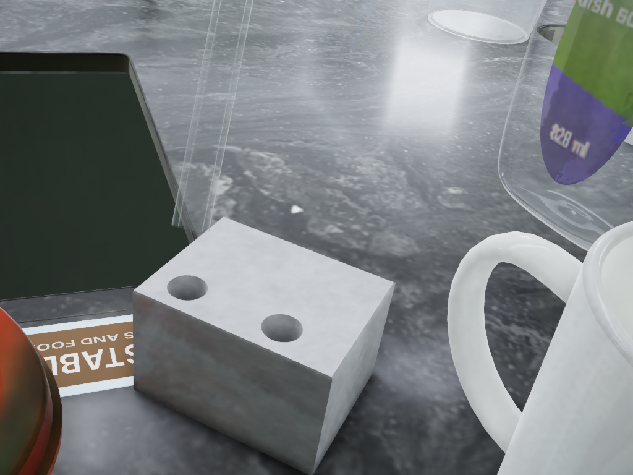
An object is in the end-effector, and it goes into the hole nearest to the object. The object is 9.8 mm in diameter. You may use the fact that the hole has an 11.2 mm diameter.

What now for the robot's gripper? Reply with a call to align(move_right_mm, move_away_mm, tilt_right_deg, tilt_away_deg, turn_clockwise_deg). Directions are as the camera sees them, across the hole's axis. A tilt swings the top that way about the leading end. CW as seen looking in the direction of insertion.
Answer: align(0.0, -0.2, -8, -29, 0)

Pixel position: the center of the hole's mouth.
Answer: x=187, y=287

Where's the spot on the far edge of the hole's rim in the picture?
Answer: x=188, y=275

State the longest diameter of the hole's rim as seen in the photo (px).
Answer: 41 px

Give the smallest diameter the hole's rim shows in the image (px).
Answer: 25 px

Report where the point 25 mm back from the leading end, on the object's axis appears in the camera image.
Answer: x=208, y=135

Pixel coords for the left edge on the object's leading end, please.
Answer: x=171, y=225

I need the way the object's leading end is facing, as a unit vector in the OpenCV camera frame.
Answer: [-0.20, 0.98, 0.05]

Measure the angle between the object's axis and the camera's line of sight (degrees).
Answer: 86°

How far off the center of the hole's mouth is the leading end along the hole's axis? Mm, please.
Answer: 19.6 mm

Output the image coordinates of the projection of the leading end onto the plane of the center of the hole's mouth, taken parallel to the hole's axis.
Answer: x=187, y=287

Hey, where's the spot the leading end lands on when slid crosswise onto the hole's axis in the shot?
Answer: x=190, y=229

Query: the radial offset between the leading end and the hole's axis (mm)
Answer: 0.2 mm
